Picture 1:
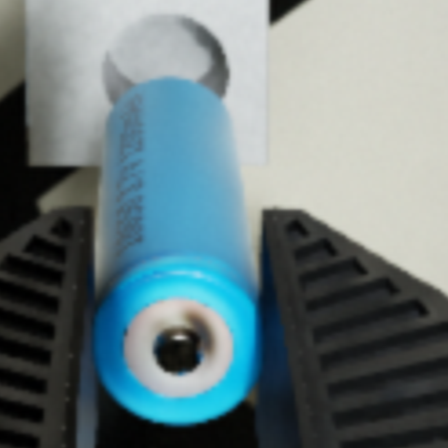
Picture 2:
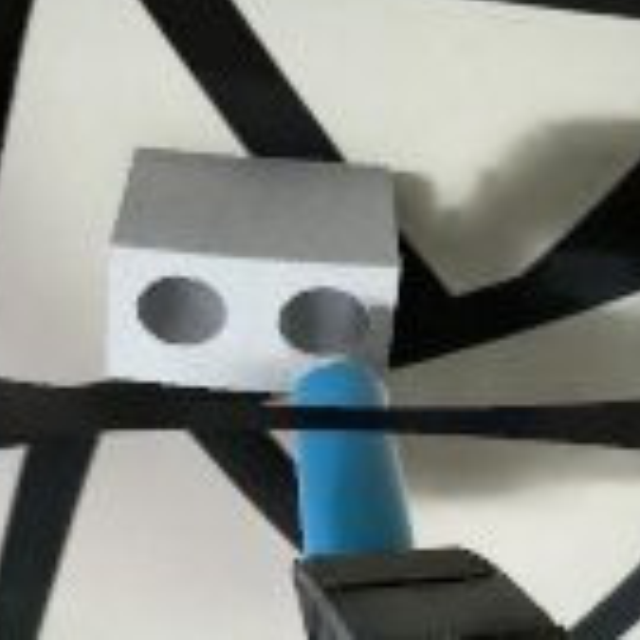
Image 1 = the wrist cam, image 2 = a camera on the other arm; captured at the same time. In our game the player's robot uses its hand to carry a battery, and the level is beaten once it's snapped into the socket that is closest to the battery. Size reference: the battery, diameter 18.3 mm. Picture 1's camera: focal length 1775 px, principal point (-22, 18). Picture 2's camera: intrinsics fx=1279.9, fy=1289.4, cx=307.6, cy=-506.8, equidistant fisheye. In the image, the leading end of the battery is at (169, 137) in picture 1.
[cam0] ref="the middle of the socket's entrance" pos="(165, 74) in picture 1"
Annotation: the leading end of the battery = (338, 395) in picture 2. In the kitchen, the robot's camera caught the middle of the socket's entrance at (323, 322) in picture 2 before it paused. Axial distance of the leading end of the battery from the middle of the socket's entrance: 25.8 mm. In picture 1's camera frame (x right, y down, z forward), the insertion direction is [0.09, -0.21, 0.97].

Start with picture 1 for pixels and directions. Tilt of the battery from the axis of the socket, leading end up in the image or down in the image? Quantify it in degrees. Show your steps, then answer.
Leading end at (169, 137)
50 mm back along its center line: (175, 283)
If it were straight, that would be at (175, 258)
The difference has a component of 25.2 px down in the image
At about 8.37 px/mm, that's 25.2 / 8.37 = 3.0 mm
Its tail end leans asin(3.0 / 50) = 3° that way, so its leading end points up in the image
Final answer: up, 3°

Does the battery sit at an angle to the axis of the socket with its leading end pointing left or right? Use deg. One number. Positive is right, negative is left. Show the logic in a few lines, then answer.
Leading end at (169, 137)
50 mm back along its center line: (175, 283)
If it were straight, that would be at (175, 258)
The difference has a component of 0.1 px right
At about 8.95 px/mm, that's 0.1 / 8.95 = 0.0 mm
Its tail end leans asin(0.0 / 50) = 0° that way
Final answer: 0

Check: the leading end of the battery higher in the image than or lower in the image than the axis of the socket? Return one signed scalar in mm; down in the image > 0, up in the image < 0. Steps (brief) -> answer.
Leading end at (169, 137), socket at (165, 74)
Gap along the axis ≈ 25.8 mm
Pushed straight in, it lands at (166, 91)
Its miss has a component of 17.5 px down in the image
Scale that way ≈ 6.27 px/mm
Offset = 17.5 / 6.27 = 2.8 mm
Final answer: 2.8
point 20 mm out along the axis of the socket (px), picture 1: (167, 107)
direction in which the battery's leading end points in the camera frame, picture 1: [0.09, -0.27, 0.96]
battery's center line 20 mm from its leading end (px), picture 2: (347, 459)
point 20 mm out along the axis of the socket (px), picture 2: (324, 377)
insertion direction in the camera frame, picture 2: [0.00, 0.01, 1.00]
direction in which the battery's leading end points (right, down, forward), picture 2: [-0.06, 0.01, 1.00]
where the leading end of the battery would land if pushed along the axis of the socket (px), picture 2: (336, 322)

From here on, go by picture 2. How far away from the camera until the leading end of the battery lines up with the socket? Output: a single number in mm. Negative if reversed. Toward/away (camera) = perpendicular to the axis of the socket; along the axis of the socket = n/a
-0.1
